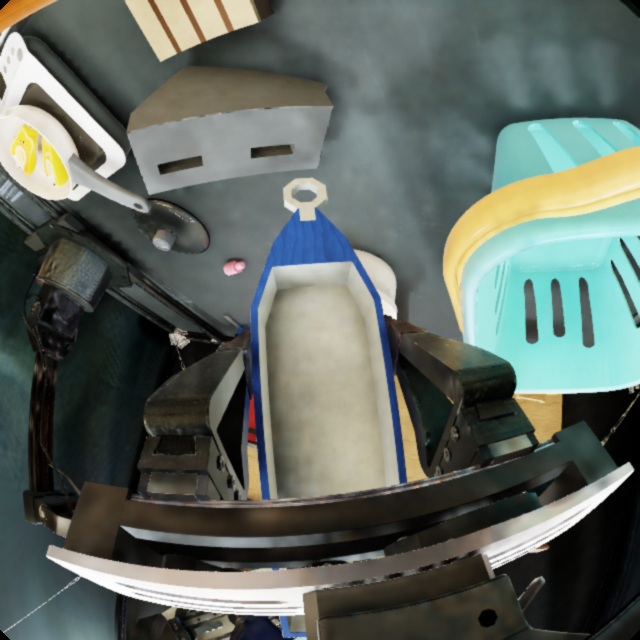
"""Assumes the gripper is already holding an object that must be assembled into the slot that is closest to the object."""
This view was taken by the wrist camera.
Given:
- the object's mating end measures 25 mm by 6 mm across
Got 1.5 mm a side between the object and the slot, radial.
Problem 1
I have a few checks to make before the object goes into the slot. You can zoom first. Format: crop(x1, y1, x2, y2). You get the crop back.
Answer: crop(190, 70, 430, 310)
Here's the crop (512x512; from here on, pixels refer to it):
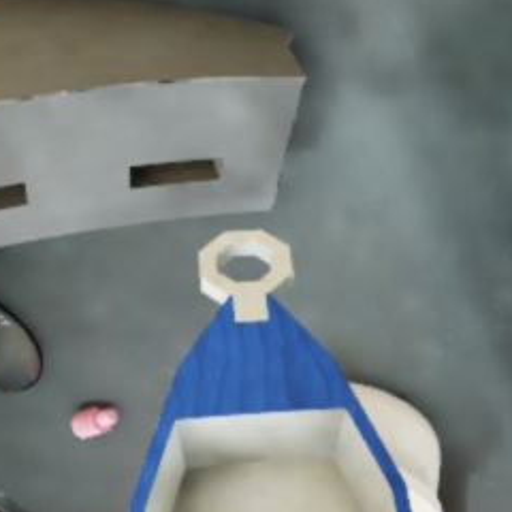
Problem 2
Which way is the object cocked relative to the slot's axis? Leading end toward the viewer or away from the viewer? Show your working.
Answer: If it were straight, the object would be seen about 49° from end-on
It's seen about 44° from end-on
Its back end leans 49 - 44 = 5° toward the viewer, so its leading end points away from the viewer
So: Away
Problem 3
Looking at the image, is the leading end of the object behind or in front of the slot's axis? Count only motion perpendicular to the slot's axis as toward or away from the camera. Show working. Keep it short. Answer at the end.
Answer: Leading end at (242, 237), slot at (176, 172)
Gap along the axis ≈ 25.3 mm
Pushed straight in, it lands at (222, 181)
Its miss has a component of 22.6 px away from the viewer
Scale that way ≈ 2.31 px/mm
Offset = 22.6 / 2.31 = 9.8 mm
So: Behind
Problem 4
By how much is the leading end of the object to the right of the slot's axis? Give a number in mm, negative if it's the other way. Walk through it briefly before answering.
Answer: Leading end at (242, 237), slot at (176, 172)
Gap along the axis ≈ 25.3 mm
Pushed straight in, it lands at (222, 181)
Its miss has a component of 40.8 px to the right
Scale that way ≈ 3.32 px/mm
Offset = 40.8 / 3.32 = 12.3 mm
So: +12.3
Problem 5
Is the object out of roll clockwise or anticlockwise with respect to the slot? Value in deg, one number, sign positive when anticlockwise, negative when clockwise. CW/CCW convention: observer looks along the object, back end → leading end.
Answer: +8
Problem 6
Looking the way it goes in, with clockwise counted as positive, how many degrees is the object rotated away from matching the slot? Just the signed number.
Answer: -8
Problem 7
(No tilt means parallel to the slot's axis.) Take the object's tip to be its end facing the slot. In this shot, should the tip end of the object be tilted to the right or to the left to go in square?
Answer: It should be tilted to the left.
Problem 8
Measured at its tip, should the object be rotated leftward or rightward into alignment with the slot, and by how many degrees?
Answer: Leftward, 10°
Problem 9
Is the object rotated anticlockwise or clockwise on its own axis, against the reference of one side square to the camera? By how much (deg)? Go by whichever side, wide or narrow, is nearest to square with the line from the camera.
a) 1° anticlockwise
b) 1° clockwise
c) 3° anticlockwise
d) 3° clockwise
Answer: d
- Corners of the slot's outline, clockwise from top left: (129, 166), (223, 157), (220, 179), (129, 188)
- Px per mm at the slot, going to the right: 3.4
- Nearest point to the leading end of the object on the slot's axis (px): (193, 229)
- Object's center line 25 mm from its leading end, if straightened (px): (266, 303)
